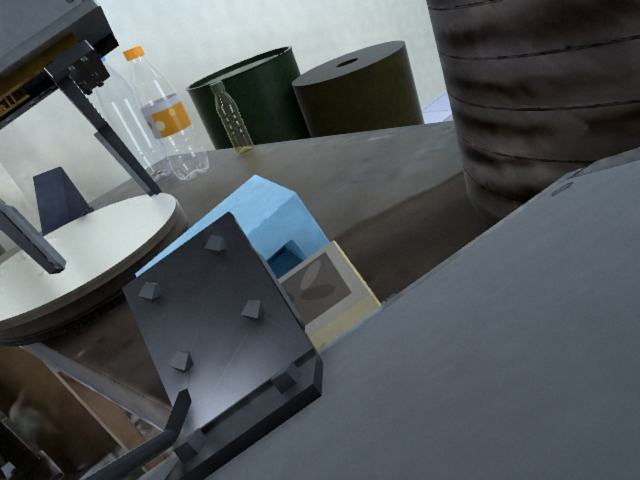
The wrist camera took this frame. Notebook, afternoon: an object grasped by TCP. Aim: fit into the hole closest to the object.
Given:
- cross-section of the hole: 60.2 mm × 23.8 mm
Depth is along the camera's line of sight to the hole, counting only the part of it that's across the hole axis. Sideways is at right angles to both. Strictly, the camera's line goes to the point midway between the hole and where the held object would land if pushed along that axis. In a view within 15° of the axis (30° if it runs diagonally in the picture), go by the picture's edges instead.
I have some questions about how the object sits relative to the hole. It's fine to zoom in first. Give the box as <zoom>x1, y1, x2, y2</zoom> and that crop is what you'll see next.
<zoom>170, 150, 400, 380</zoom>
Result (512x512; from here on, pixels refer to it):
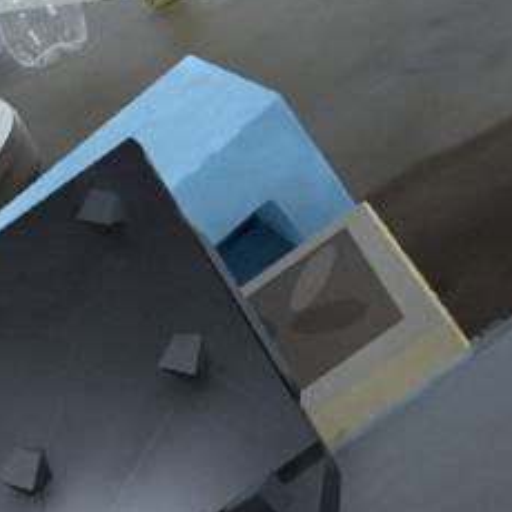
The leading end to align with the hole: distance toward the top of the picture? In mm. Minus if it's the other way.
-14.2
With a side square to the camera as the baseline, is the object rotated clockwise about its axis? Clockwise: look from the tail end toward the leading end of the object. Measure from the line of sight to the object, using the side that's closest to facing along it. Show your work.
Across its leading end, its midline runs from (183, 374) to (387, 230)
Square to the camera, that would run from (169, 355) to (398, 251)
So it's rolled about 13° anticlockwise
So: No
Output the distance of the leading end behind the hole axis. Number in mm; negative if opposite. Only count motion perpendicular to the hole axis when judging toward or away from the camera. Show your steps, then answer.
Leading end at (285, 302), hole at (205, 312)
Gap along the axis ≈ 18.9 mm
Pushed straight in, it lands at (251, 275)
Its miss has a component of 8.9 px away from the viewer
Scale that way ≈ 3.51 px/mm
Offset = 8.9 / 3.51 = 2.5 mm
So: 2.5
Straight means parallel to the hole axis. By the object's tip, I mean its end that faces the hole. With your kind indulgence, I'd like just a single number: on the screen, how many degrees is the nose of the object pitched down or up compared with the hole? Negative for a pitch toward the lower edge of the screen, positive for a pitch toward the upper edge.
+14°
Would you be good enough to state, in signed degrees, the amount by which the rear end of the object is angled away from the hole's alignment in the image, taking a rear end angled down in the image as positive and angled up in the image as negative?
+14°
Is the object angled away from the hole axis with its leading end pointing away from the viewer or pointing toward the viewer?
Away
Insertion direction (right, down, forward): [-0.47, -0.28, 0.84]
